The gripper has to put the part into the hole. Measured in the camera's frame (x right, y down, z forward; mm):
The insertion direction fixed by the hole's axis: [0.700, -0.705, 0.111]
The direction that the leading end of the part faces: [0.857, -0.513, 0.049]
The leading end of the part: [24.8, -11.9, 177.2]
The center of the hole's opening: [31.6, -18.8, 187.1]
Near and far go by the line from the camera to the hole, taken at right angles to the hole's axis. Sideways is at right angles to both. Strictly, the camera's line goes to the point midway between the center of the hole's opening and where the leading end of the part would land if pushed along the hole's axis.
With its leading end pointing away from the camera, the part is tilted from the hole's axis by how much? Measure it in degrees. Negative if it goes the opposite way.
-2.7
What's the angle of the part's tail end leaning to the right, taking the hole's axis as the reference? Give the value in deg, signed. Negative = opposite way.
-14.4
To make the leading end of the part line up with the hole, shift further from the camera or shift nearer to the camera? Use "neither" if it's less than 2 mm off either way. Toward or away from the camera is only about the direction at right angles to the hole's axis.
further
